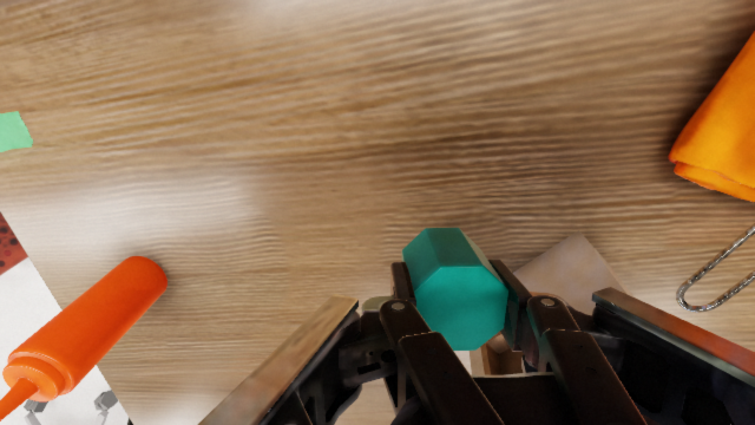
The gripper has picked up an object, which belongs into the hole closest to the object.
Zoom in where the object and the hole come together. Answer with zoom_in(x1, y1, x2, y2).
zoom_in(350, 135, 640, 425)
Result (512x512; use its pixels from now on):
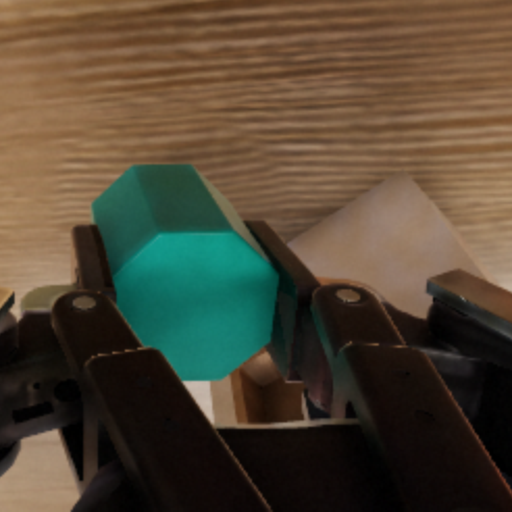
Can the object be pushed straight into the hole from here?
Not yet. Turn the object 11 degrees clockwise, as seen from its rear end. Move the object 2.4 mm farther from the camera. Then guide it straight in.
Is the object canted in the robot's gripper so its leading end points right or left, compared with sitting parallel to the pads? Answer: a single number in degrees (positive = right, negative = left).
45
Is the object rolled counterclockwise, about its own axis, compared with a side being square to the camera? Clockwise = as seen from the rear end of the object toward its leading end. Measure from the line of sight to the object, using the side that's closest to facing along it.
No
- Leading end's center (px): [223, 309]
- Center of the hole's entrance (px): [309, 393]
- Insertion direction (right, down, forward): [0.71, 0.68, 0.21]
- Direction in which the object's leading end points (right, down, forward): [0.71, 0.66, 0.23]
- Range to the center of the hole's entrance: 19.9 cm
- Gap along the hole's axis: 37.2 mm
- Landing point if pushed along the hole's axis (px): [314, 397]
